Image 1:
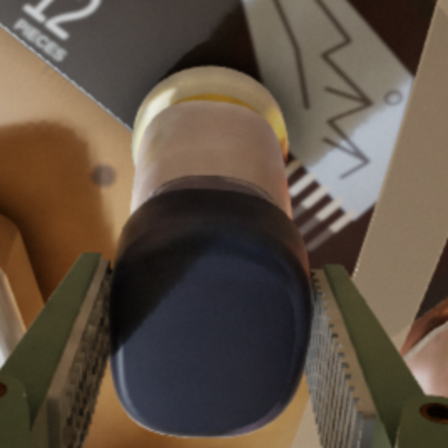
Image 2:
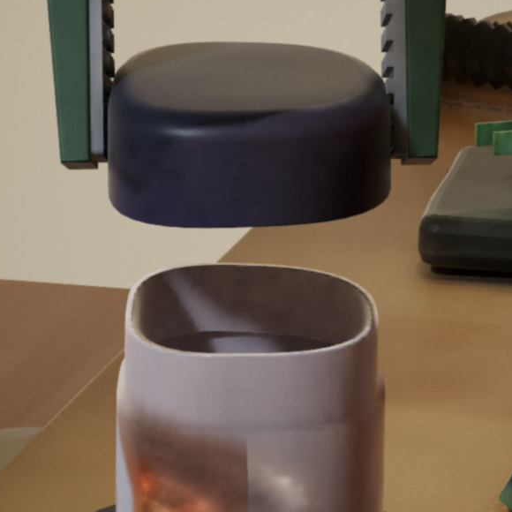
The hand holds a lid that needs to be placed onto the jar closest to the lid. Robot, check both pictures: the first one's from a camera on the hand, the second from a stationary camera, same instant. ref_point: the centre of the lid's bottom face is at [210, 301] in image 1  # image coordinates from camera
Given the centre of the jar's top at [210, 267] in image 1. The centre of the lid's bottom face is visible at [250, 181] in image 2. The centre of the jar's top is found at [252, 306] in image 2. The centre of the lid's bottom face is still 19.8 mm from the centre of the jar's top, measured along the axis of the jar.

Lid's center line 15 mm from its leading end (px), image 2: [250, 90]
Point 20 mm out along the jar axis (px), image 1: [211, 316]
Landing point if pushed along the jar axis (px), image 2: [249, 299]
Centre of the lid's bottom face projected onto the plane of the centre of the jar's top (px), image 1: [209, 254]
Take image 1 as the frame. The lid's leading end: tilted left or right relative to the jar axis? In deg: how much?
0°
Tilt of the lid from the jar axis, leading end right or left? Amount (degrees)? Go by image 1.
0°
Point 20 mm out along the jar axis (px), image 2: [253, 186]
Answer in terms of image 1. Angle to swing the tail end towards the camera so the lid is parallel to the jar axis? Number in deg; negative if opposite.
0
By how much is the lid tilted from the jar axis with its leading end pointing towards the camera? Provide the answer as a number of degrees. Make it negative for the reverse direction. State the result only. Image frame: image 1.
0
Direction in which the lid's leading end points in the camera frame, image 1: [0.07, -0.63, 0.77]
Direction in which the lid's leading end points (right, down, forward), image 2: [-0.01, 0.97, 0.26]
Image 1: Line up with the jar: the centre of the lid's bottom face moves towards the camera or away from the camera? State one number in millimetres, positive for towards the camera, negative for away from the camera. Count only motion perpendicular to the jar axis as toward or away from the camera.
-4.2
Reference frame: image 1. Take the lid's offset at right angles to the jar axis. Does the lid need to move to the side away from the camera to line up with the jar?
Yes
